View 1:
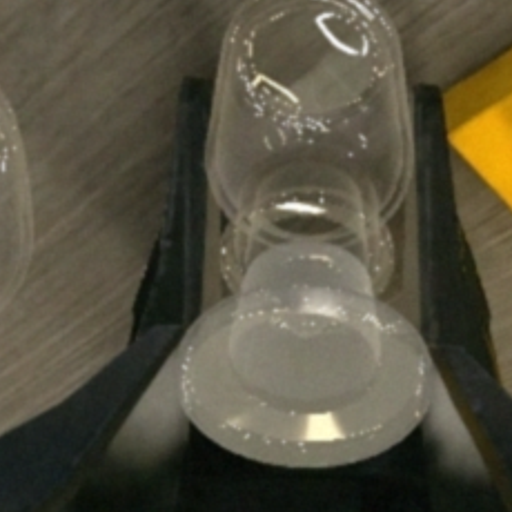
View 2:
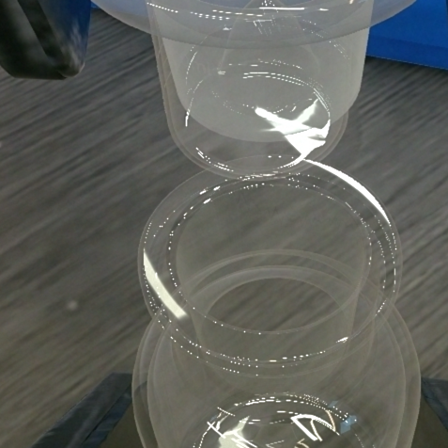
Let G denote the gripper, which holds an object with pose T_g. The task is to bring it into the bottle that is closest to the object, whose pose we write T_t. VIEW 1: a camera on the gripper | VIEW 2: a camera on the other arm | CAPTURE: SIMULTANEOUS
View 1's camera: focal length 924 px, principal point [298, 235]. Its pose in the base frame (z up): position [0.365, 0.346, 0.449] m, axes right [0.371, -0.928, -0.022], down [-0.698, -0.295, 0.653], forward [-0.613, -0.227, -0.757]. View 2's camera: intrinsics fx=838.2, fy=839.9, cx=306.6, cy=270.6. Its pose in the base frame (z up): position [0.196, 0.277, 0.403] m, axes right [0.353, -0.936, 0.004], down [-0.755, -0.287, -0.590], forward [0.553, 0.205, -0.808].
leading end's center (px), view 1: [307, 288]
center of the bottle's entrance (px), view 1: [306, 266]
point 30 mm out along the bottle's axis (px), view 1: [303, 389]
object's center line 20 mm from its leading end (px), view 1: [303, 379]
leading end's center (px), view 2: [268, 76]
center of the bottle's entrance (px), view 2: [269, 248]
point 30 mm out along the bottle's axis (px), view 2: [259, 55]
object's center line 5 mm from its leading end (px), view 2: [266, 40]
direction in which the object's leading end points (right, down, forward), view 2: [0.01, 0.60, 0.80]
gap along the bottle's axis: 17.7 mm
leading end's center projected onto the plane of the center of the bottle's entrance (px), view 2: [273, 180]
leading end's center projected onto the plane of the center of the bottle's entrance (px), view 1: [308, 220]

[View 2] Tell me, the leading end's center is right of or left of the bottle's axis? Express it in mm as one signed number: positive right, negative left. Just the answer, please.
+0.8

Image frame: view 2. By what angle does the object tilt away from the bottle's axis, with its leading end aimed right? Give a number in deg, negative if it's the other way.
+1

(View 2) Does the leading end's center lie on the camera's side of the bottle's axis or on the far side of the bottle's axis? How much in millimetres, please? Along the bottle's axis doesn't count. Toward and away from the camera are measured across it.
far side, 11.3 mm

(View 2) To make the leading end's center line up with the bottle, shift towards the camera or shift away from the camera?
towards

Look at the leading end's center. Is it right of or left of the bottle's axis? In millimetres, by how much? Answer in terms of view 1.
right, 0.3 mm
